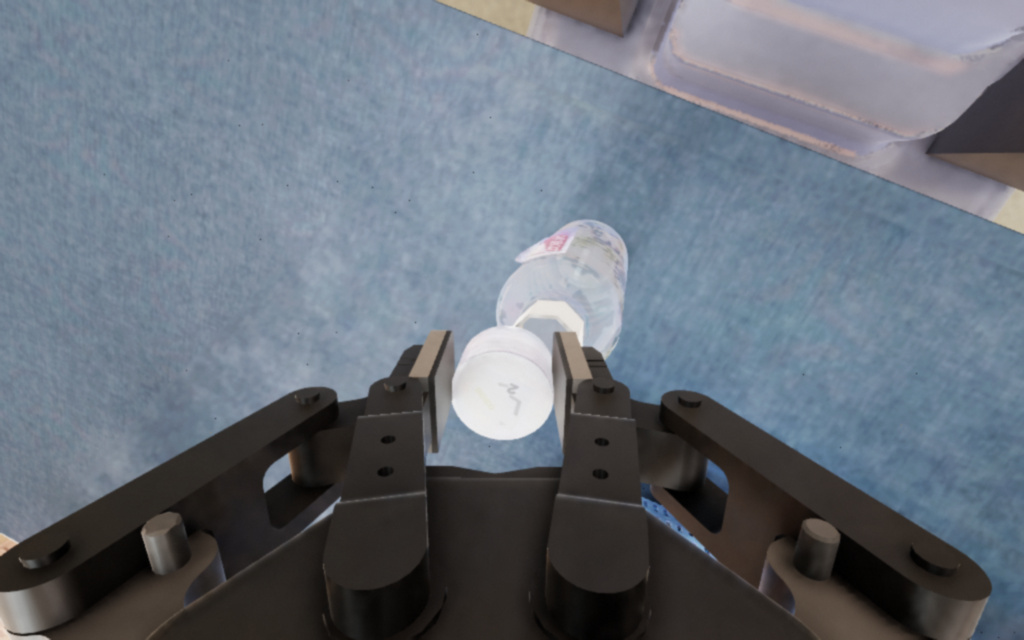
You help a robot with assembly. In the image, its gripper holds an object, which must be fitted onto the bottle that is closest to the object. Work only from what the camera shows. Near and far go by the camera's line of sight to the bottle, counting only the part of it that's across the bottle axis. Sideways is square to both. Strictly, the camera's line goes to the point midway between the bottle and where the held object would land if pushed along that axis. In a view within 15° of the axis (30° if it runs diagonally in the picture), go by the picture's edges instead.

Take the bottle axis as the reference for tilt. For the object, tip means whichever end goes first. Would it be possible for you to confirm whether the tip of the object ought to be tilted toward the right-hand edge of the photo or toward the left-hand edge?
It ought to be tilted toward the right-hand edge.
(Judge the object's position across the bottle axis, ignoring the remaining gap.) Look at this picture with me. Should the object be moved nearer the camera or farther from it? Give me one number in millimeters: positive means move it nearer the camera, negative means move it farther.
+9 mm
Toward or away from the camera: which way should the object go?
Toward the camera
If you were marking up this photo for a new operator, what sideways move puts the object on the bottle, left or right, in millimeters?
Right, 8 mm
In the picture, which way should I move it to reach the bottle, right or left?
right
